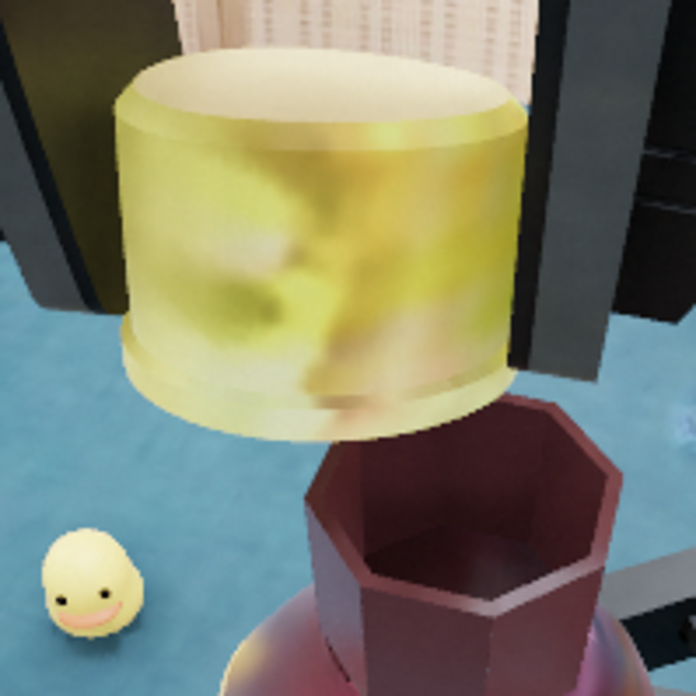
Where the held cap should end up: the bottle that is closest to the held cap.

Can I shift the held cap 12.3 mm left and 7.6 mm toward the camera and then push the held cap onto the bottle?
Not yet. That move goes the wrong way. Tilt the held cap's top 3° left and 12° toward the camera, pivoting on its lower end. Move the held cap 12.3 mm right and 7.6 mm toward the camera. Then push it straight on.
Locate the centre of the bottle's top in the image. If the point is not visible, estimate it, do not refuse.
(467, 485)
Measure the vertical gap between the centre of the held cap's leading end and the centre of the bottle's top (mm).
9.2 mm
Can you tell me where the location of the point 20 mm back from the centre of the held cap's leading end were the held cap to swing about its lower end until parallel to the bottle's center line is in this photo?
(308, 131)
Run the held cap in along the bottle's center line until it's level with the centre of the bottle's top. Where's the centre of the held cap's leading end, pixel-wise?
(326, 427)
